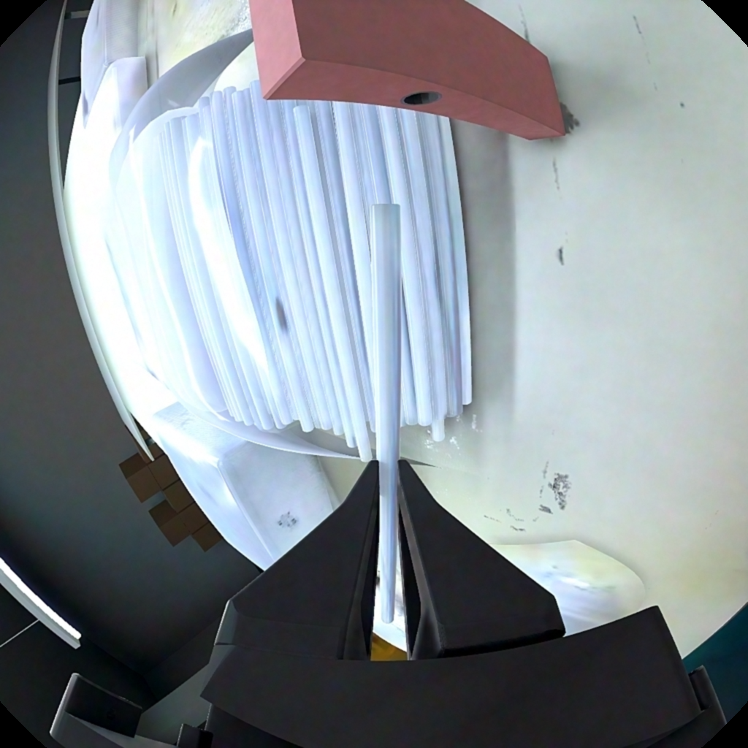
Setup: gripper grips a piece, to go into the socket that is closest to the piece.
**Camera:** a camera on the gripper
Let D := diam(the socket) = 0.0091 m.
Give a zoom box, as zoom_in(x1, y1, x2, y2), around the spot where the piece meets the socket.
zoom_in(180, 40, 500, 360)
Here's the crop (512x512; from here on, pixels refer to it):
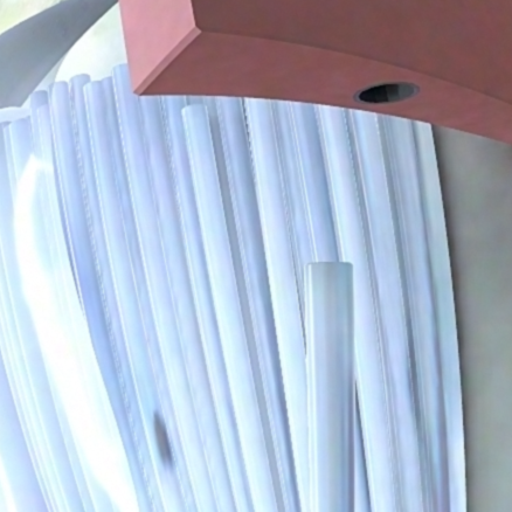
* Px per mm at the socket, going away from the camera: 2.0
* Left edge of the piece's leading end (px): (304, 263)
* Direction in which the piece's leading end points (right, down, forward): [-0.03, -0.90, -0.43]
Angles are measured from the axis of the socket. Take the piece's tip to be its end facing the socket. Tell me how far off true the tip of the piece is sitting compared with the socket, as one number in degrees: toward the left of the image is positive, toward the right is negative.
-8°
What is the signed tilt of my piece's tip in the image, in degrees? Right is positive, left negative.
8°
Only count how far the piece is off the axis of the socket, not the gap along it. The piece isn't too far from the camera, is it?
No, it isn't.
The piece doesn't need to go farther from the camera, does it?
Yes, it does.
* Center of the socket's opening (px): (386, 93)
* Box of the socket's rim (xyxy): [358, 83, 414, 102]
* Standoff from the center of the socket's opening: 27.7 mm
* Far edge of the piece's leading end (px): (331, 264)
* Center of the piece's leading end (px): (328, 262)
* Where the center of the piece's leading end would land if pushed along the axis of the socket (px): (298, 102)
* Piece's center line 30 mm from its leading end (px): (332, 443)
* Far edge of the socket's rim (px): (386, 102)
